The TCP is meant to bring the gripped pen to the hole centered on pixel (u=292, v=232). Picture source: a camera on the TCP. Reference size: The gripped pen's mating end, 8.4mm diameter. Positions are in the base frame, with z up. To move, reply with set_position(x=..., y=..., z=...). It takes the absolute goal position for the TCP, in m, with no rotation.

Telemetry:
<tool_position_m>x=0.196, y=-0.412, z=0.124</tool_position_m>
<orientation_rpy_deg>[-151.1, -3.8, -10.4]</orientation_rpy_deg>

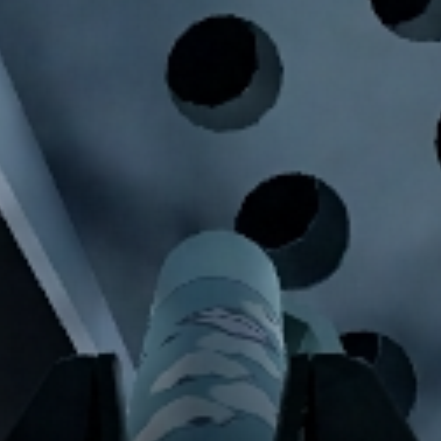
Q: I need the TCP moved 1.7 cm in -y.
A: set_position(x=0.196, y=-0.429, z=0.124)
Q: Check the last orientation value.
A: [-151.1, -3.8, -10.4]
